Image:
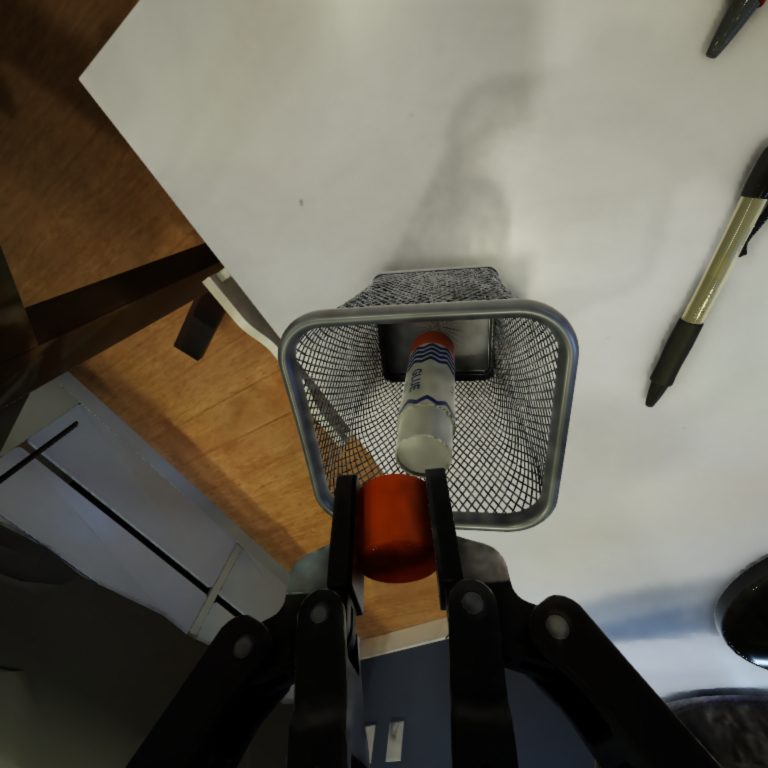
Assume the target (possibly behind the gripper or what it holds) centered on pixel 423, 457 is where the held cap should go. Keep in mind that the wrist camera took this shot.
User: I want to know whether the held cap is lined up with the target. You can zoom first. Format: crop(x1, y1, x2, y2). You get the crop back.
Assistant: crop(270, 330, 520, 580)
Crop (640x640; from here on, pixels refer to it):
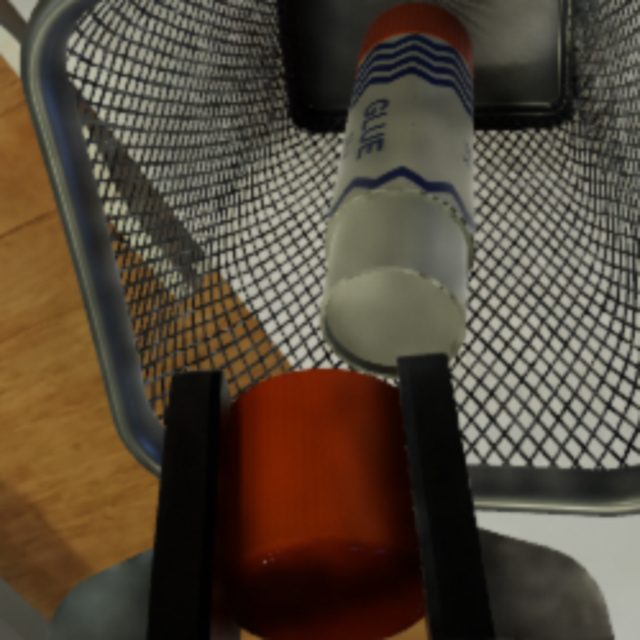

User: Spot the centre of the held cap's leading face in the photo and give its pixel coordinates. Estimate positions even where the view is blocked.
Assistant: [320, 427]

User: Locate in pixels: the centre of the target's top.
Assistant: [392, 325]

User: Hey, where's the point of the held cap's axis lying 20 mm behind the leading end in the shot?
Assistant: [327, 567]

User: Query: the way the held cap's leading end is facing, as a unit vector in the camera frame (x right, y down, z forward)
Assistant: [-0.02, -0.64, 0.77]

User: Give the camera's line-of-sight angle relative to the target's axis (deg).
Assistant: 42°

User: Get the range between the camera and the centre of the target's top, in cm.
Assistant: 16.3 cm

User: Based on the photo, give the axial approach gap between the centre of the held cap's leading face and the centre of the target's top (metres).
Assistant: 0.0245 m

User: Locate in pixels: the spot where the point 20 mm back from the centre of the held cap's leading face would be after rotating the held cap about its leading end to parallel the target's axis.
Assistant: [300, 551]

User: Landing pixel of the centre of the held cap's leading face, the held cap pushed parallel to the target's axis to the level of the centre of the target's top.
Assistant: [340, 311]

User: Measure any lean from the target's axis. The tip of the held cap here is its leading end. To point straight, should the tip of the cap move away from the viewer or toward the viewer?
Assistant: away

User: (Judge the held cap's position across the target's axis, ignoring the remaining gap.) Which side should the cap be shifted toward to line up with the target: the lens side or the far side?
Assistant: the far side

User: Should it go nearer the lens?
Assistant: No

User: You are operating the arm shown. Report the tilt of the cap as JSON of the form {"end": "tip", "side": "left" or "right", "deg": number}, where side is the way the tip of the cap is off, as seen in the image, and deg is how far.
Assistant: {"end": "tip", "side": "left", "deg": 10}

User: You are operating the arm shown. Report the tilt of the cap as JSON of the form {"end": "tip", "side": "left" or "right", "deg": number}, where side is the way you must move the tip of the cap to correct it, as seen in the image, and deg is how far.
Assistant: {"end": "tip", "side": "right", "deg": 10}
